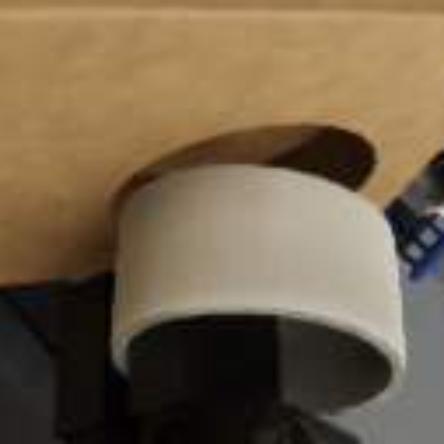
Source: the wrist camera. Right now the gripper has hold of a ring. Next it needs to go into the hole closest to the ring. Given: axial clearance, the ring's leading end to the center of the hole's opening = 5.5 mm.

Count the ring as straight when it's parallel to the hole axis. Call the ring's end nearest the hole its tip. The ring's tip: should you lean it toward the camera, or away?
toward
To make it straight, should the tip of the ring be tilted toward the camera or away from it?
The tip should be tilted 12° toward the camera.
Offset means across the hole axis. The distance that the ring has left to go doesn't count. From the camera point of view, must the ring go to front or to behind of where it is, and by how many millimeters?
To front, 2 mm
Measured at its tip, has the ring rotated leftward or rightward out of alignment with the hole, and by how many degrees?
Rightward, 15°
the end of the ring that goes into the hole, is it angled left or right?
right
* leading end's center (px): x=259, y=236
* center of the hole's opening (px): x=247, y=189
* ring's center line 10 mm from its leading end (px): x=260, y=308
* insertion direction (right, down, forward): [-0.26, -0.85, 0.47]
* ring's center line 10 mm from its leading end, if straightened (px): x=284, y=311
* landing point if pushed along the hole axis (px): x=246, y=196
